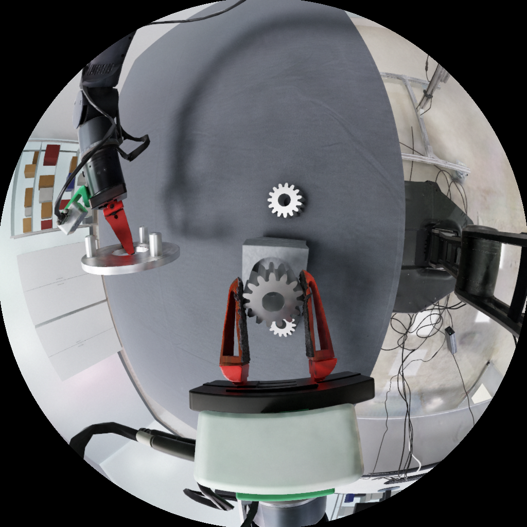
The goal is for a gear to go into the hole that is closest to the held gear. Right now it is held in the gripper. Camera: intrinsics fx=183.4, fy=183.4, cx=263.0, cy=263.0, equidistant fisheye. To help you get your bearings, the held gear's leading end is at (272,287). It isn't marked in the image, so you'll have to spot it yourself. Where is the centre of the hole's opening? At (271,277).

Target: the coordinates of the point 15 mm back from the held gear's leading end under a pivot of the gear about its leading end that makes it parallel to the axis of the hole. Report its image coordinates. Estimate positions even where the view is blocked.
(272,296)
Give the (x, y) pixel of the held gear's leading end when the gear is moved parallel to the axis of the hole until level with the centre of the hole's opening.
(272,269)
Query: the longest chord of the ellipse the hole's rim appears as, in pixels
42
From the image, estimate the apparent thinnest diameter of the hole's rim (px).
39
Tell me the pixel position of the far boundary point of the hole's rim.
(272,296)
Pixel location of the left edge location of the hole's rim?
(250,277)
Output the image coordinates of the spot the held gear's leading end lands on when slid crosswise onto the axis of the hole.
(271,296)
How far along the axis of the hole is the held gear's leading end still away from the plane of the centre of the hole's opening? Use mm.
Hard to tell from this far: probably 29 to 49 mm. A closer look would settle it.
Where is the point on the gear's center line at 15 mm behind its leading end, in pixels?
(273,295)
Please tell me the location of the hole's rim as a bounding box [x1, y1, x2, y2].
[250, 256, 292, 295]
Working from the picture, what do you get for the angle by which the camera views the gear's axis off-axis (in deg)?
24
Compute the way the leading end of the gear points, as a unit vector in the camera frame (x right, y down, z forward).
[0.02, -0.28, 0.96]
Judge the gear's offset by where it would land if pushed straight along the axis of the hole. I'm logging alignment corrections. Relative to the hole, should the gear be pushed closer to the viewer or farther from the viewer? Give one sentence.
It should be pushed farther from the viewer.
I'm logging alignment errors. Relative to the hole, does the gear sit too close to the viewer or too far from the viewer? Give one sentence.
It sits too close to the viewer.
